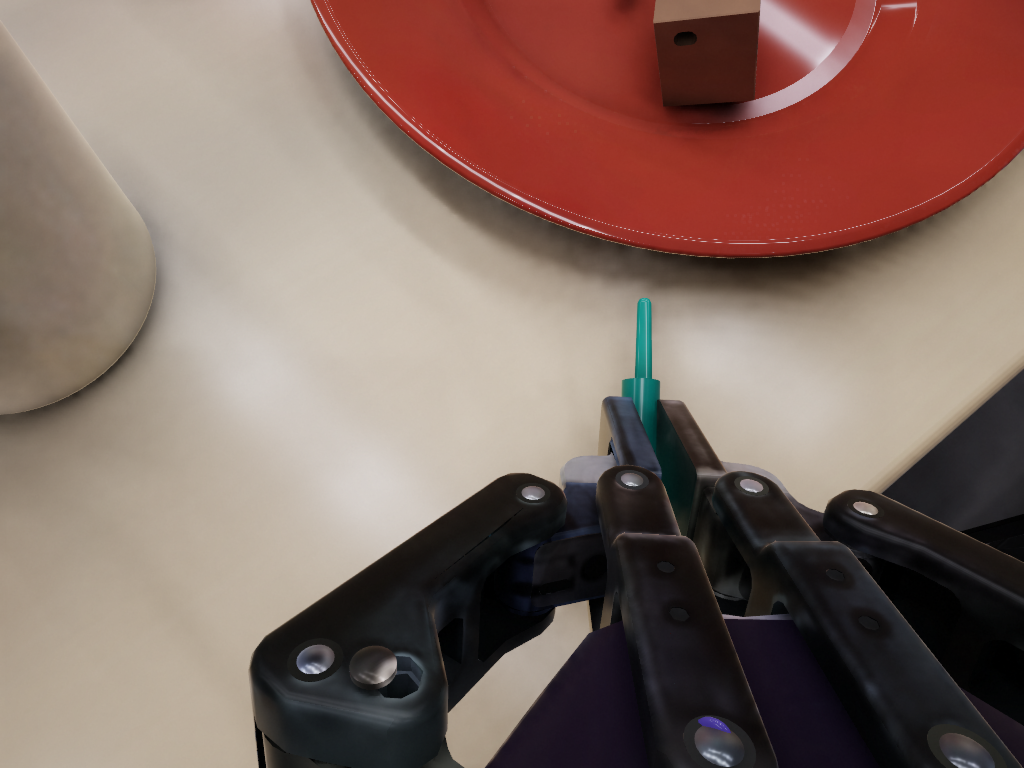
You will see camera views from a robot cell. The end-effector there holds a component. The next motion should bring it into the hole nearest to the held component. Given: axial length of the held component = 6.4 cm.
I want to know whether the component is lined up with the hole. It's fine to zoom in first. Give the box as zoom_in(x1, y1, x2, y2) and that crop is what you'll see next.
zoom_in(420, 0, 920, 500)
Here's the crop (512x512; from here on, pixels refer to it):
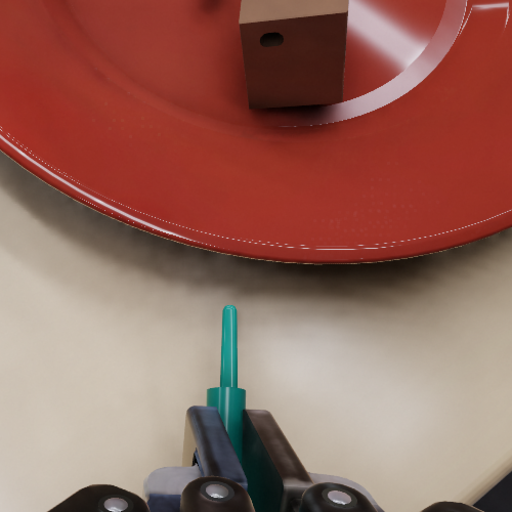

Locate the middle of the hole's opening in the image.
(271, 39)

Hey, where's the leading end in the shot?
(229, 305)

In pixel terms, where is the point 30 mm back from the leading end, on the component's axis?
(228, 422)

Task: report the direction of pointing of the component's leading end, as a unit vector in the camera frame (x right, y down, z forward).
[0.05, -0.98, 0.18]

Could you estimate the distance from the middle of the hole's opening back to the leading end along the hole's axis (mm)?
83.9 mm

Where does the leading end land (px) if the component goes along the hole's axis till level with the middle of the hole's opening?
(258, 40)

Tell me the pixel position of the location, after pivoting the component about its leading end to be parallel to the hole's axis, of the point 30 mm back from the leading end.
(217, 419)

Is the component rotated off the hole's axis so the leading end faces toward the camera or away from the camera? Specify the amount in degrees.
Toward, 7 deg

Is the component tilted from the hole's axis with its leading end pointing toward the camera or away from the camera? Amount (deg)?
Toward, 7 deg

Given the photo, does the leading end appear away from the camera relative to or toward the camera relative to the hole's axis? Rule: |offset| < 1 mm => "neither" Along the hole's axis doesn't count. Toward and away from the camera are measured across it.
neither

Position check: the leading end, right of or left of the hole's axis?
Left

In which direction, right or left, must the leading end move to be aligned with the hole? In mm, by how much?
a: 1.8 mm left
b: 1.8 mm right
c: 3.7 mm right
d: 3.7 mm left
c
